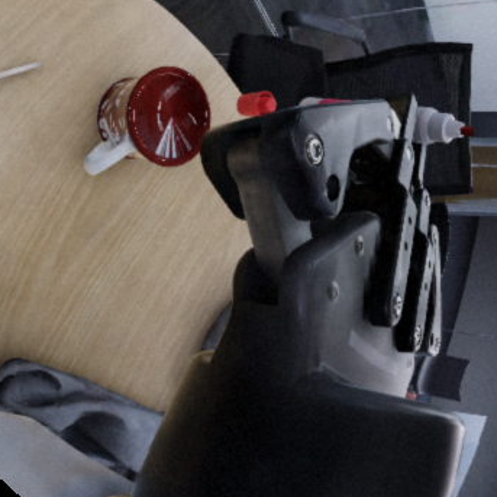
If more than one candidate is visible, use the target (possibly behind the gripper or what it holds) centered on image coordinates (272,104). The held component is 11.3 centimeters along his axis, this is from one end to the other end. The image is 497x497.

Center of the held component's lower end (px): [307, 111]
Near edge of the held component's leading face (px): [296, 111]
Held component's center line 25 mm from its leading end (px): [334, 114]
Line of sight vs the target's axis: 47 degrees
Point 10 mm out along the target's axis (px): [283, 103]
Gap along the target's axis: 25.5 mm
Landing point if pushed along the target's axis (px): [278, 112]
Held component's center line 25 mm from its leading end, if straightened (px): [341, 110]
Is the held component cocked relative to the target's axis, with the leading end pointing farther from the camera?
Yes
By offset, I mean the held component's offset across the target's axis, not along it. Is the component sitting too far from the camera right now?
Yes
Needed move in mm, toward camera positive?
5.7 mm
